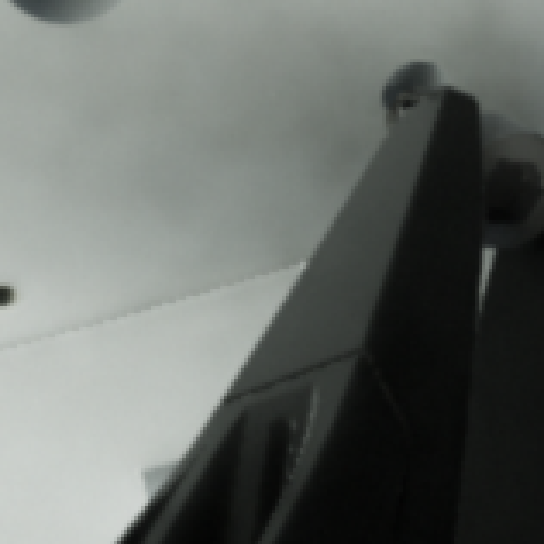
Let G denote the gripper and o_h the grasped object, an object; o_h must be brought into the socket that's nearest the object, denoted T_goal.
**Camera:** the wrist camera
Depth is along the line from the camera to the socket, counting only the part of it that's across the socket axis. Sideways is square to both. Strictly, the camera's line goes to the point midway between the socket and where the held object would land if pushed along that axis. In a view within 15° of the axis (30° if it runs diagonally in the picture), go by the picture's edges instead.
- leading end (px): (416, 116)
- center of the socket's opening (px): (415, 91)
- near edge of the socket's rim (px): (400, 68)
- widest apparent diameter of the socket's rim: 67 px
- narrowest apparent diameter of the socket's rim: 53 px
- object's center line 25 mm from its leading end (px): (500, 183)
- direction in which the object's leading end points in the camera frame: [-0.28, -0.22, 0.94]
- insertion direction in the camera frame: [-0.27, -0.47, 0.84]
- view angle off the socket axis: 37°

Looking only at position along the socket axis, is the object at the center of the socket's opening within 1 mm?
no
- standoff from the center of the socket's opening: 7.1 mm
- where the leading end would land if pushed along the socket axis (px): (398, 87)
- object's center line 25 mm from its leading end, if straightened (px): (493, 238)

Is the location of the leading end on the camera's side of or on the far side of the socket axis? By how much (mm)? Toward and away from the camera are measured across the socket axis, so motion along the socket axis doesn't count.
camera's side, 2.1 mm

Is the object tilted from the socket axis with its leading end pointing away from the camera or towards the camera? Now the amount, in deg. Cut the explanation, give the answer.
away, 13°

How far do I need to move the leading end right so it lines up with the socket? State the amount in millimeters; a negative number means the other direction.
1.6

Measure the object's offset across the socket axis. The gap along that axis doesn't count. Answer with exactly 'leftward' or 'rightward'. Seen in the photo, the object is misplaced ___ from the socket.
leftward

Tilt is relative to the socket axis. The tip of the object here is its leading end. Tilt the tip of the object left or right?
Right

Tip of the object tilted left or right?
Left
